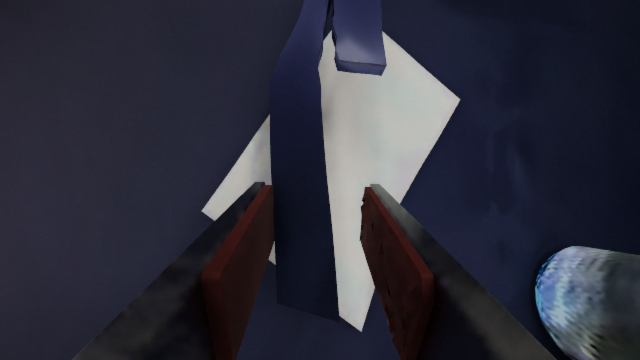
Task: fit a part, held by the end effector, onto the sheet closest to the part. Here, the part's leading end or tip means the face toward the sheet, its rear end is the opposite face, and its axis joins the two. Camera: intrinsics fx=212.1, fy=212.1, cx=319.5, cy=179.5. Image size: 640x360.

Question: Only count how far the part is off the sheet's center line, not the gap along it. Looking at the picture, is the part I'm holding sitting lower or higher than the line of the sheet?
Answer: higher
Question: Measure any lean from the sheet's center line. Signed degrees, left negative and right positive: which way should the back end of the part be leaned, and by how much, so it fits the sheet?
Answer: +12.8°
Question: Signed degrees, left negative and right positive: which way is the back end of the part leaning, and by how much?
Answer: -12.8°
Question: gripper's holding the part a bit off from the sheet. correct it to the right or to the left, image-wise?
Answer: to the right
